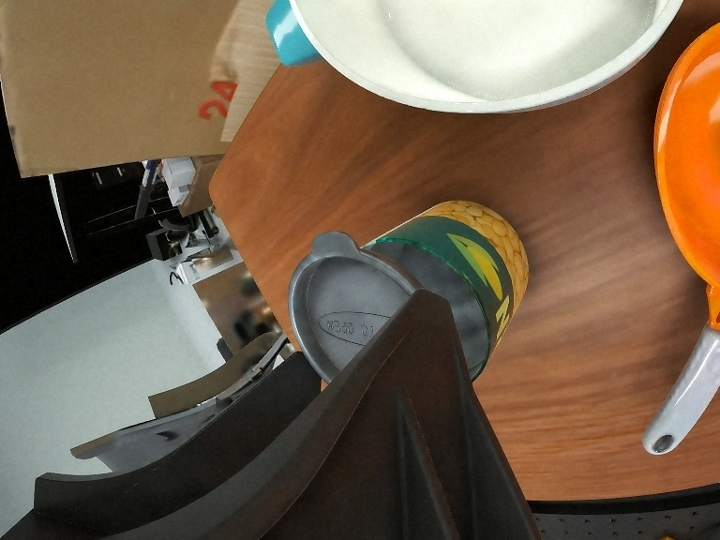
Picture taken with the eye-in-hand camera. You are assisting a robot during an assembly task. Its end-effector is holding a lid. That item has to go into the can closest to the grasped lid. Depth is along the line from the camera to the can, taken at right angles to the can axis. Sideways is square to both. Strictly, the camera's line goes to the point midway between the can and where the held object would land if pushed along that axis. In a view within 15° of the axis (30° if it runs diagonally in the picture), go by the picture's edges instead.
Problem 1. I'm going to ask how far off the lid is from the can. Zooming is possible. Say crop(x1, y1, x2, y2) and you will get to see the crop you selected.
crop(290, 170, 600, 480)
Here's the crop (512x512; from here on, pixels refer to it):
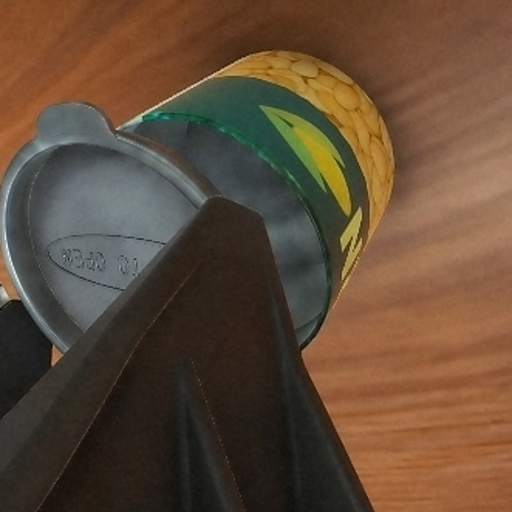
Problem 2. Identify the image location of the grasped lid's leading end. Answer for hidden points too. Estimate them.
[133, 262]
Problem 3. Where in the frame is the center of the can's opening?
[193, 253]
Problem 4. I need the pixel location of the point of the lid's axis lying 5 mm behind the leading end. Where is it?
[119, 274]
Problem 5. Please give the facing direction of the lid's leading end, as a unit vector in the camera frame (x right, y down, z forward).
[0.58, -0.35, 0.74]
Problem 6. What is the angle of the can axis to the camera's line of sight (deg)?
46°
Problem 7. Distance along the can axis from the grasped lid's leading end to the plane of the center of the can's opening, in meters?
0.0104 m
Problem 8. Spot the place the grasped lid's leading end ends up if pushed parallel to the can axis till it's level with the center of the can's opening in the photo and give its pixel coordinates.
[160, 240]
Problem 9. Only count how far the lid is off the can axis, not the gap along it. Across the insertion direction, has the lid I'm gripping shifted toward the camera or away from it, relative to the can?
It has shifted away from the camera.
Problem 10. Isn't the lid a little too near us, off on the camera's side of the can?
No
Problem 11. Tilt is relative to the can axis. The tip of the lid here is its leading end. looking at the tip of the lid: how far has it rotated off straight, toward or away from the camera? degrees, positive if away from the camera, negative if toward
+4°
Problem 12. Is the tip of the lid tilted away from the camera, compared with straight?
Yes
